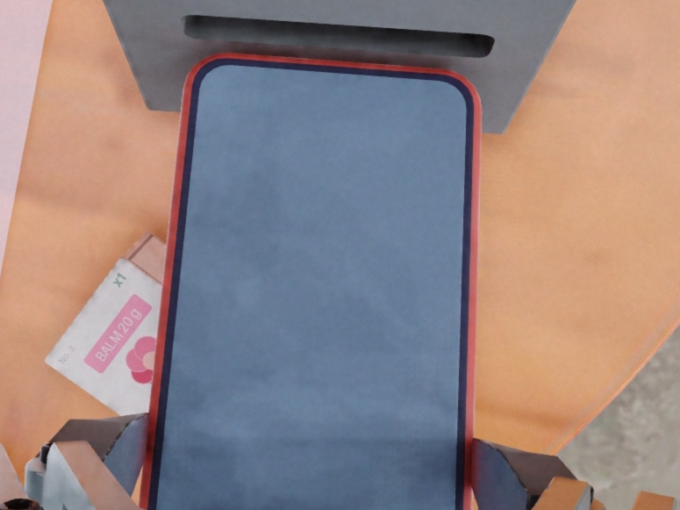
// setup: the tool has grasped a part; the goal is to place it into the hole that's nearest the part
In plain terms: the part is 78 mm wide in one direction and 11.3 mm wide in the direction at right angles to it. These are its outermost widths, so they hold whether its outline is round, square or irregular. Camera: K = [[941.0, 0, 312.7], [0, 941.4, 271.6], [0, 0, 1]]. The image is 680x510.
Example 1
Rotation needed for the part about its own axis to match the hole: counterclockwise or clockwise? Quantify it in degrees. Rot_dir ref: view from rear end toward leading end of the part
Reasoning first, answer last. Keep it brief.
Across its leading end, its midline runs from (210, 57) to (459, 76)
Matched to the hole, that would run from (210, 58) to (459, 74)
So it's rolled about 1° clockwise
Final answer: 1° counterclockwise
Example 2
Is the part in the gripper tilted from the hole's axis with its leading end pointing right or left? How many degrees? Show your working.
Leading end at (334, 66)
50 mm back along its center line: (322, 247)
If it were straight, that would be at (322, 247)
The difference has a component of 0.8 px right
At about 3.95 px/mm, that's 0.8 / 3.95 = 0.2 mm
Its rear end leans asin(0.2 / 50) = 0° that way
Final answer: 0°
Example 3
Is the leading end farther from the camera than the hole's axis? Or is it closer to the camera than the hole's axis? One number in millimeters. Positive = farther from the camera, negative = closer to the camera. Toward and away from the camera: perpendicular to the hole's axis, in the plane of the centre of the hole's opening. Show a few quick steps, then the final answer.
Leading end at (334, 66), hole at (336, 36)
Gap along the axis ≈ 2.9 mm
Pushed straight in, it lands at (335, 56)
Its miss has a component of 19.9 px farther from the camera
Scale that way ≈ 1.79 px/mm
Offset = 19.9 / 1.79 = 11.1 mm
Final answer: 11.1
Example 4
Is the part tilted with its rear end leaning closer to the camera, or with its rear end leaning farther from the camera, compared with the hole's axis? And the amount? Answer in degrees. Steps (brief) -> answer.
If it were straight, the part would be seen about 64° from end-on
It's seen about 64° from end-on
Its rear end leans 64 - 64 = 0°
Final answer: 0°
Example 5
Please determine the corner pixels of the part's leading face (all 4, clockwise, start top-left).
(208, 48), (462, 67), (455, 84), (211, 65)
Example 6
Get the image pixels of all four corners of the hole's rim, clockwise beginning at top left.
(178, 13), (497, 35), (487, 58), (185, 38)
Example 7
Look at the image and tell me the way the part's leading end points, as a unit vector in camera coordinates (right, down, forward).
[0.07, -0.97, 0.24]
